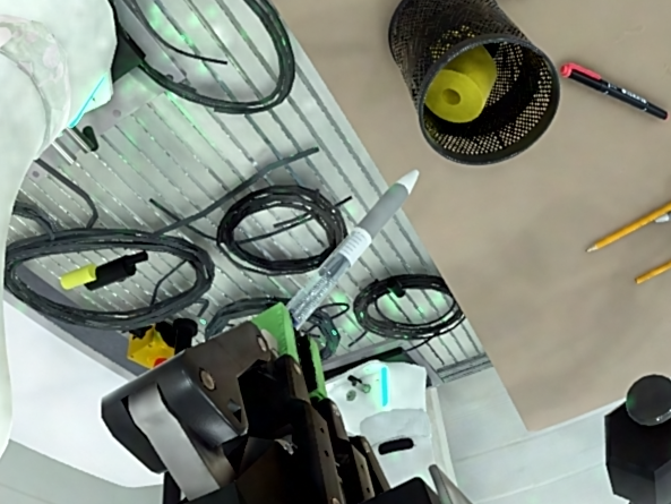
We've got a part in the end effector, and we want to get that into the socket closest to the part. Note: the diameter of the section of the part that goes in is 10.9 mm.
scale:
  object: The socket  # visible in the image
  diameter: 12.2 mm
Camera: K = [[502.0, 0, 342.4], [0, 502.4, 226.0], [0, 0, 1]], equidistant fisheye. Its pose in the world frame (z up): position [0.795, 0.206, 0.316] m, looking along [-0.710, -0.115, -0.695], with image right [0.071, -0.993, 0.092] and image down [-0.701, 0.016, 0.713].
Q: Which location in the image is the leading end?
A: (416, 171)
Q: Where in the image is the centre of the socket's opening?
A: (451, 96)
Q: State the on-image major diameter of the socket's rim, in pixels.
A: 20 px
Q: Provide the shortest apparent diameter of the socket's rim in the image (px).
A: 15 px
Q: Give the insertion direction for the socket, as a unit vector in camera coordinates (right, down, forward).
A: [0.46, -0.75, 0.49]
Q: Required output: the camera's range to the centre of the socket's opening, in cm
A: 30.7 cm
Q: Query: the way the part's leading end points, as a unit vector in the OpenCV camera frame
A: [0.59, -0.66, 0.47]
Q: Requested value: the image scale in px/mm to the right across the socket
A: 1.7
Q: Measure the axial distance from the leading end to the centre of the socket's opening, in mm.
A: 61 mm
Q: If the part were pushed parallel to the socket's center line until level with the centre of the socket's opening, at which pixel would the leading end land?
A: (453, 103)
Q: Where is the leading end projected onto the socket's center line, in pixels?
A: (413, 165)
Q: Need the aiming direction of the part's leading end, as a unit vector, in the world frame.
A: [0.17, -0.65, -0.74]
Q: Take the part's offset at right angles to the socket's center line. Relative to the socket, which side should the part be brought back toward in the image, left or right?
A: Left
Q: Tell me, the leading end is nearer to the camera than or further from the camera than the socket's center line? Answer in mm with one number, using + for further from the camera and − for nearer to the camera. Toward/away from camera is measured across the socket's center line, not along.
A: 4
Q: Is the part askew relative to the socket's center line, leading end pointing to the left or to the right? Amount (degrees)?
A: Right, 9 degrees
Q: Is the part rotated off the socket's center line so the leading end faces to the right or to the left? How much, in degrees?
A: Right, 9 degrees
